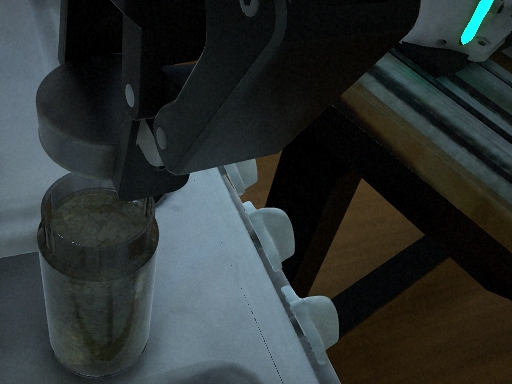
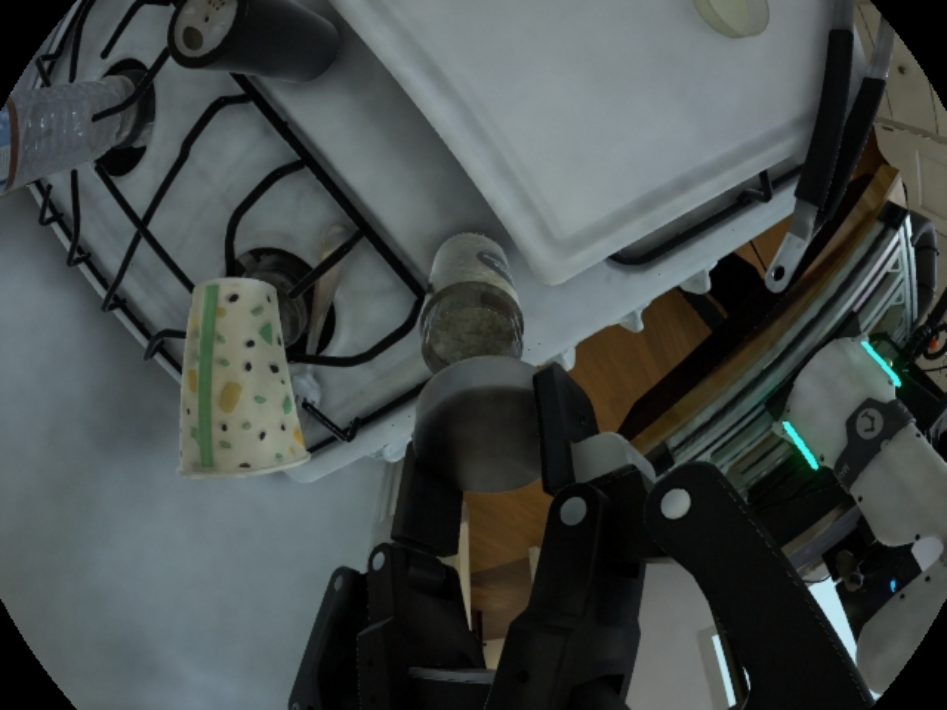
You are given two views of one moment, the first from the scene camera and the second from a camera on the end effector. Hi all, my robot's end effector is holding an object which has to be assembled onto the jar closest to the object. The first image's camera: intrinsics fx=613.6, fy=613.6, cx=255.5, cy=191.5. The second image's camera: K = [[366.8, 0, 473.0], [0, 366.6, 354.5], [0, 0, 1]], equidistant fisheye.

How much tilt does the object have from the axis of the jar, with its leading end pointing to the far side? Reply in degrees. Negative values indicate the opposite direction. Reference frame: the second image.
2
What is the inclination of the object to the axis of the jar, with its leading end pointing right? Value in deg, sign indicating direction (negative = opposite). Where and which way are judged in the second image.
0
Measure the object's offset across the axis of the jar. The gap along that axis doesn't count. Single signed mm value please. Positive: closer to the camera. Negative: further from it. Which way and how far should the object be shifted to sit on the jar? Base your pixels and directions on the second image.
3.6
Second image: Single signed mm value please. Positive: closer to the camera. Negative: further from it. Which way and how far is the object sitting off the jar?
-3.6
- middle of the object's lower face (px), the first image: [115, 129]
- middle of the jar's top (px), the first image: [99, 206]
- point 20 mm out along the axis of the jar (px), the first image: [98, 165]
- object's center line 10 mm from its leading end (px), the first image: [114, 104]
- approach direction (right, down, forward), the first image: [-0.18, 0.67, 0.72]
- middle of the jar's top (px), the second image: [472, 349]
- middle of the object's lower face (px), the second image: [489, 416]
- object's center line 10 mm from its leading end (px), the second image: [490, 439]
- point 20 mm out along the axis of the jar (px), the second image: [472, 382]
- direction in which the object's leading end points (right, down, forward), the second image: [-0.01, -0.53, 0.85]
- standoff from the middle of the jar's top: 32.7 mm
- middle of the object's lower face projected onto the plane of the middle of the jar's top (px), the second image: [485, 356]
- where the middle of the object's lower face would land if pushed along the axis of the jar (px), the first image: [114, 199]
